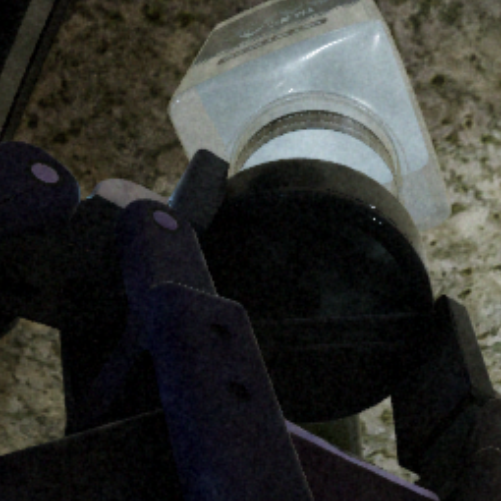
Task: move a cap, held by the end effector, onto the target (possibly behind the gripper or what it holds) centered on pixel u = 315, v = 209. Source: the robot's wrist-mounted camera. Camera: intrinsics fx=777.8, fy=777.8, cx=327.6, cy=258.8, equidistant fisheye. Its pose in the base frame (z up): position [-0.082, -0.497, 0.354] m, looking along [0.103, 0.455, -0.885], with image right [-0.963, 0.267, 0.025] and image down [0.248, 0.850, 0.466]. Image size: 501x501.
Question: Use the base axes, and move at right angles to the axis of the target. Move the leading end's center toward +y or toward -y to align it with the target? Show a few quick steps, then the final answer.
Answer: Move to the right ≈ 3.2 mm, along [-0.96, 0.27, 0.00]
Move further from the camera ≈ 3.4 mm, along [0.27, 0.96, 0.00]
y: 3.2 × 0.27 + 3.4 × 0.96 = 4.1 mm
Answer: +y
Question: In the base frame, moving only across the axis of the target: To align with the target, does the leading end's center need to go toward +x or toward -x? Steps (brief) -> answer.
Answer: Move to the right ≈ 3.2 mm, along [-0.96, 0.27, 0.00]
Move further from the camera ≈ 3.4 mm, along [0.27, 0.96, 0.00]
x: 3.2 × -0.96 + 3.4 × 0.27 = -2.2 mm
Answer: -x
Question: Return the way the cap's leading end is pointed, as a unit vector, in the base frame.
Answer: [-0.05, 0.02, -1.00]
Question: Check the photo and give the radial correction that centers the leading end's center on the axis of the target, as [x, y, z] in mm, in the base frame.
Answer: [-2.1, 4.2, 0.0]
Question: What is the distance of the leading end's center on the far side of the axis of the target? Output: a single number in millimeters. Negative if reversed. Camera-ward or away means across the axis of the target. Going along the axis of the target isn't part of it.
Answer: -3.4
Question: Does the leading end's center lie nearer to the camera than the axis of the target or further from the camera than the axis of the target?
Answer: nearer
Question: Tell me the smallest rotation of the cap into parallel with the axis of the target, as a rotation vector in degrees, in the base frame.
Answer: [-1, -3, 0]
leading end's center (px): (302, 274)
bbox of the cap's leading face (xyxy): [179, 157, 426, 374]
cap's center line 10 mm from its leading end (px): (299, 296)
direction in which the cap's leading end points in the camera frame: [0.02, -0.46, 0.89]
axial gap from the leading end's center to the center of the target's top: 42.4 mm
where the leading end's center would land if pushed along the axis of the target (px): (303, 197)
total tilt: 3 degrees
